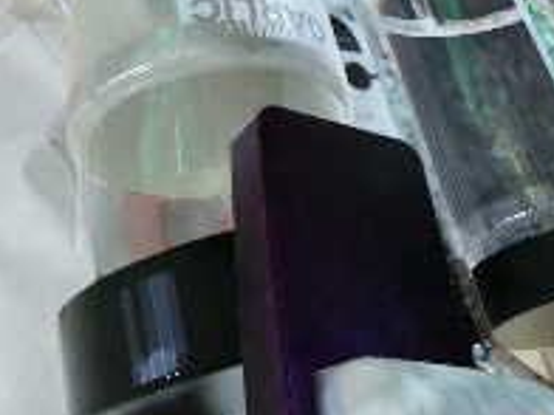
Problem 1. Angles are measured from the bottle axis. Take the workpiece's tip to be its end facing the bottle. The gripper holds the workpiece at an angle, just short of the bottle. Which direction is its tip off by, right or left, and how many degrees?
Left, 6 degrees
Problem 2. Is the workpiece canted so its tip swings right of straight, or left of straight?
Left
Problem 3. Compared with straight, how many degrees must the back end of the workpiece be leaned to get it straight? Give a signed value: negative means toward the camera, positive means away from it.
-5°
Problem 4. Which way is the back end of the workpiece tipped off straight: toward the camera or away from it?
The back end is tipped away from the camera.
